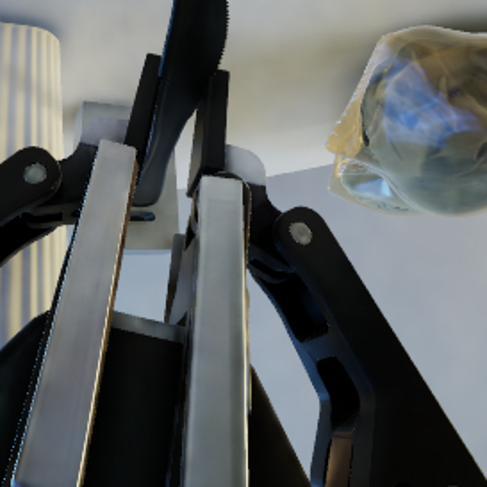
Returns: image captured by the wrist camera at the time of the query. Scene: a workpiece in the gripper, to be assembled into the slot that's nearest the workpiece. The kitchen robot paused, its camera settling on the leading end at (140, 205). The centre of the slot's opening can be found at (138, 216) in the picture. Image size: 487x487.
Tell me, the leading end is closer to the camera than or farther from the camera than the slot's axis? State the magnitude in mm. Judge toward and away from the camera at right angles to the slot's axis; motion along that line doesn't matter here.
0.3 mm closer

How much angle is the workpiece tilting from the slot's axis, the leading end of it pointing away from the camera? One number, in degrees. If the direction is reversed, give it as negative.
+10

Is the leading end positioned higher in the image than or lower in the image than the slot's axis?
higher

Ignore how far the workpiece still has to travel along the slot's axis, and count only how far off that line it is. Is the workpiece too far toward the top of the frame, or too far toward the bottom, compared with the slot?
Too far toward the top

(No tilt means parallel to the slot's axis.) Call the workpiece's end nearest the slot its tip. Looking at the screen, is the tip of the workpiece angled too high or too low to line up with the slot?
Too low

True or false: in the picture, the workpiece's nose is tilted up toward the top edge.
False
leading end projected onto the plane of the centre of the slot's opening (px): (134, 209)
